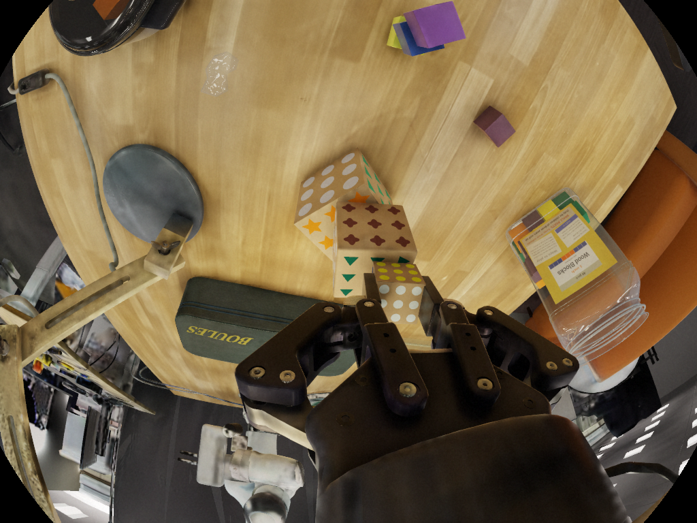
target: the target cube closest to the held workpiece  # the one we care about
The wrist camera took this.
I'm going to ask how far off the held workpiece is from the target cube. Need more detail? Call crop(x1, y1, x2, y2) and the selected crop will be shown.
crop(270, 170, 480, 380)
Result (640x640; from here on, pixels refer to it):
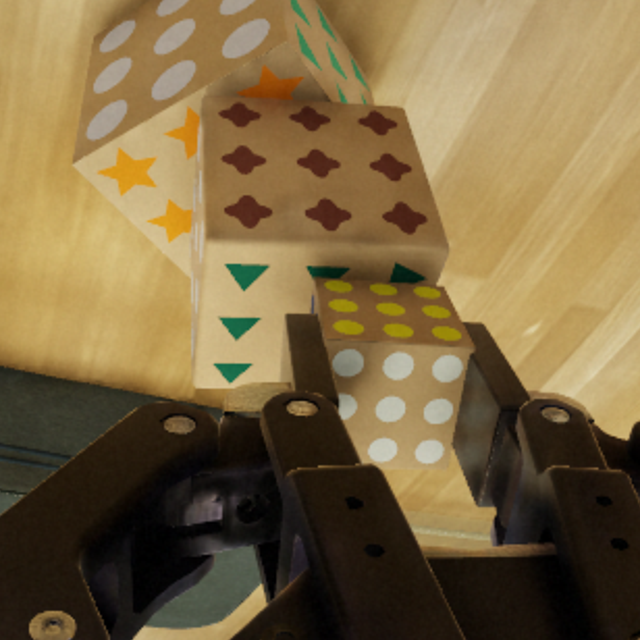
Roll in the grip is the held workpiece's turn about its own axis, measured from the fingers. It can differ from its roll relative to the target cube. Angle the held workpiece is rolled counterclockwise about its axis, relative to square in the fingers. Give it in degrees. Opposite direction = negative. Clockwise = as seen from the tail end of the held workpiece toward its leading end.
-1
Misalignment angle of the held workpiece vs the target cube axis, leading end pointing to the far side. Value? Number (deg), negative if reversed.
24
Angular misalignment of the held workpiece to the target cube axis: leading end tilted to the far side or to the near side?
Far side
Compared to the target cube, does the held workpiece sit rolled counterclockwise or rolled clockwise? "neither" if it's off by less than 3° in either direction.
neither
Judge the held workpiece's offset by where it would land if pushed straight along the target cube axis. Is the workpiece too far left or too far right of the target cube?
right
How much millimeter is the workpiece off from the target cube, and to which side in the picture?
12.6 mm to the right
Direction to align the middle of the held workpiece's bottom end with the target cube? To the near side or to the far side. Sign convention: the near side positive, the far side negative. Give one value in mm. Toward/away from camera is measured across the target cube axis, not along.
-1.5
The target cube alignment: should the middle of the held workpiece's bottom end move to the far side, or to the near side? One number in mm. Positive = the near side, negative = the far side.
-1.5
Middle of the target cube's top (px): [313, 327]
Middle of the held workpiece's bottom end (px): [370, 340]
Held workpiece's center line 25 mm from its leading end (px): [386, 397]
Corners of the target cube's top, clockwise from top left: [206, 242], [452, 251], [395, 392], [192, 391]
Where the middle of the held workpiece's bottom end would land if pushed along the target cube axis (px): [365, 314]
